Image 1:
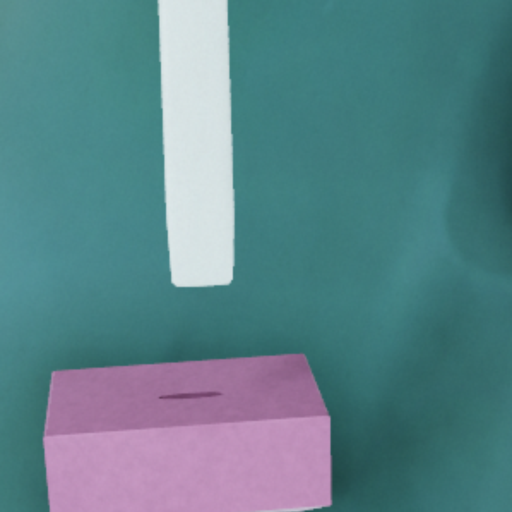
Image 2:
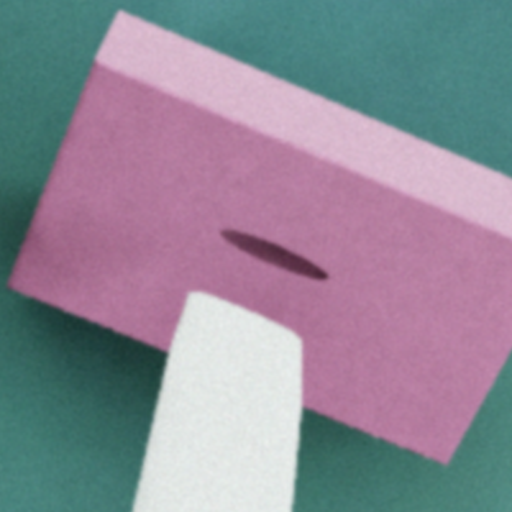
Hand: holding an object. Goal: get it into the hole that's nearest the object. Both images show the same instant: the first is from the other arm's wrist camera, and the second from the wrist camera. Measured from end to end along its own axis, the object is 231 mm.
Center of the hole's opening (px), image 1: (190, 395)
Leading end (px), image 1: (202, 285)
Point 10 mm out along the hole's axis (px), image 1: (189, 363)
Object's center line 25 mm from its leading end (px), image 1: (199, 197)
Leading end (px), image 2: (246, 312)
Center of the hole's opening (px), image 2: (274, 254)
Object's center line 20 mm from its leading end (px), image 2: (236, 377)
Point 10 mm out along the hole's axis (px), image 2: (270, 281)
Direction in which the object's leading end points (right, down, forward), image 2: [0.07, -0.44, 0.89]
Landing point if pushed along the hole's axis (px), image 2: (261, 215)
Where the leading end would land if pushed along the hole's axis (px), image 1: (207, 403)
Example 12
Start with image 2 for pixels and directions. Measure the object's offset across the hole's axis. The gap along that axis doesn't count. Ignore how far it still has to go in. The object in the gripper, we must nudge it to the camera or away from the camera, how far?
Away from the camera, 6.2 mm.
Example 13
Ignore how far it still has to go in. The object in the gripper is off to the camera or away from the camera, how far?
To the camera, 6.2 mm.
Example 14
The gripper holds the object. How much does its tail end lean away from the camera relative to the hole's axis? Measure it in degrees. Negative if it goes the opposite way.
-1.4
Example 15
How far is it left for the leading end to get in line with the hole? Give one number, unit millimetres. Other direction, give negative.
-2.9
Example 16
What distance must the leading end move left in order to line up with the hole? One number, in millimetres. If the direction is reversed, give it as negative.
-2.9
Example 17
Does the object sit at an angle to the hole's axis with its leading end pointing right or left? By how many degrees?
0.2° left
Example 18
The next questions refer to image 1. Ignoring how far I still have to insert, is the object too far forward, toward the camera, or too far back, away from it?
It's too far forward.
